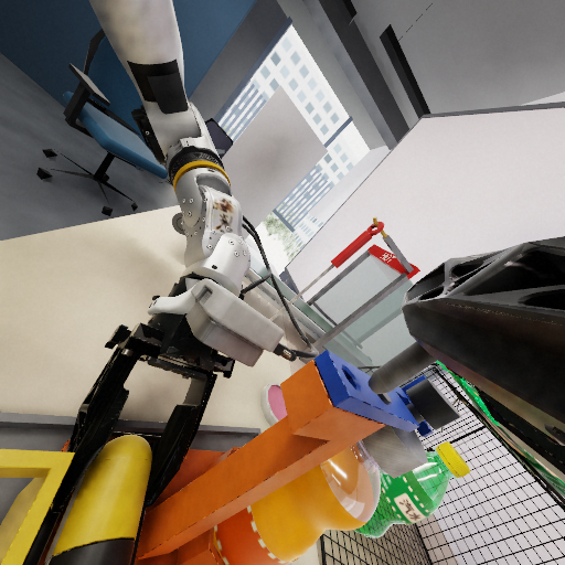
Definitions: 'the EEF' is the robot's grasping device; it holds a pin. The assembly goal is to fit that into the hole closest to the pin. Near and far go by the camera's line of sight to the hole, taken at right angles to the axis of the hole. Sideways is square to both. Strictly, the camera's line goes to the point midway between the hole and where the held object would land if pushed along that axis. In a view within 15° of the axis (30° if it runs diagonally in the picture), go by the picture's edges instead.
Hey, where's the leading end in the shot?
(371, 388)

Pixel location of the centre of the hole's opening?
(351, 377)

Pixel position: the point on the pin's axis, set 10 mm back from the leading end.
(397, 370)

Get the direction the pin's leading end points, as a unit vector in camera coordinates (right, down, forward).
[-0.71, 0.67, 0.23]

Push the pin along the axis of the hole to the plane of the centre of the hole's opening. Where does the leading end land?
(359, 396)

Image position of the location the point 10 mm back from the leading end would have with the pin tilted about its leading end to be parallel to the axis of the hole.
(397, 371)

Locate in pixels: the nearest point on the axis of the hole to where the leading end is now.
(362, 369)

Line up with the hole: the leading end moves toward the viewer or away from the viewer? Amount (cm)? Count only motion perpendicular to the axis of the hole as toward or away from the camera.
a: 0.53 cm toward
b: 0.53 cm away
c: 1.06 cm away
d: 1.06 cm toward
b

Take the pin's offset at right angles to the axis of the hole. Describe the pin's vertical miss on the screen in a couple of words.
Too far down

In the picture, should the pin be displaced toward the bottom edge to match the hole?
No

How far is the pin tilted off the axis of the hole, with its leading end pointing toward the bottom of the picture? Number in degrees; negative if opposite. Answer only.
+1
